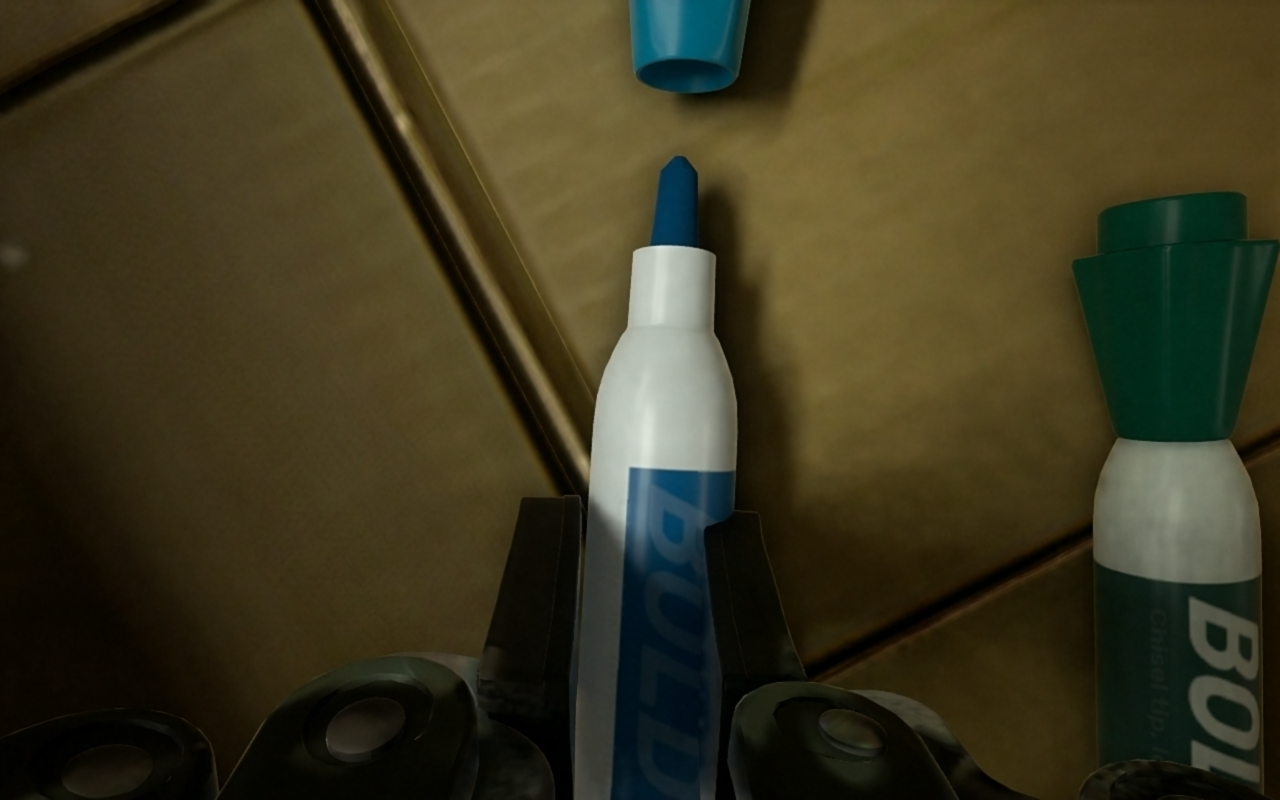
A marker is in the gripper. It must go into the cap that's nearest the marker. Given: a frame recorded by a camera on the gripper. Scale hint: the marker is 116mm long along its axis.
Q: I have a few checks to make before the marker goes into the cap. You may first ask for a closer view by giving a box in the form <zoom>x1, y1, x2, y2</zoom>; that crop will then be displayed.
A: <zoom>420, 50, 890, 520</zoom>
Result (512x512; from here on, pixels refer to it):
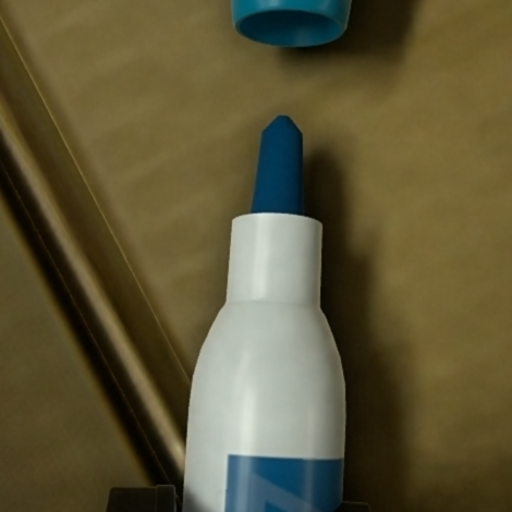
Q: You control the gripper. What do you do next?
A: Tilt the marker's tail end 6.1 deg to the far side, pivoting on its leading end. Shift the marker 2.3 mm to the near side. Then guide it straight in.
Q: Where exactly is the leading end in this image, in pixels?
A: (282, 117)
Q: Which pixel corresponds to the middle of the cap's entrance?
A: (289, 29)
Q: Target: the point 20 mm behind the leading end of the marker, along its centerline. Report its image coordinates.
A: (273, 295)
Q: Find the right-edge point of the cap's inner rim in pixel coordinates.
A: (340, 30)
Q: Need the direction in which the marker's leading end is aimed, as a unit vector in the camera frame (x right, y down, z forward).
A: [0.05, -1.00, 0.03]
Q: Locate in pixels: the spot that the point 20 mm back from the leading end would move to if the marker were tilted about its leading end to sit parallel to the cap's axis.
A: (273, 296)
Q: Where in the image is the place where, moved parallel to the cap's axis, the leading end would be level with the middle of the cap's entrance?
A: (286, 36)
